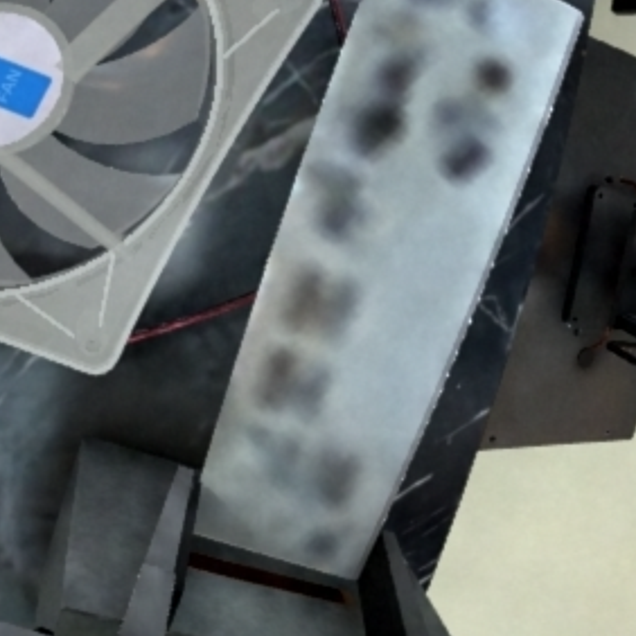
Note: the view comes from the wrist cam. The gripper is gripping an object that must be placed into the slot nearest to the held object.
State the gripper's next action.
Swing the object's tail end 7° right, pivoting on its leading end. Roll it 15° counterclockwise, as seen from its tail end. Shift the object 2 mm closer to the camera. Then guide it straight in.
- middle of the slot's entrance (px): (261, 577)
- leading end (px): (272, 556)
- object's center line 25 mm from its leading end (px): (303, 474)
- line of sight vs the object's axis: 62°
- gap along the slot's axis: 7 mm
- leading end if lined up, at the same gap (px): (271, 558)
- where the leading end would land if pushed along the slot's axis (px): (262, 574)
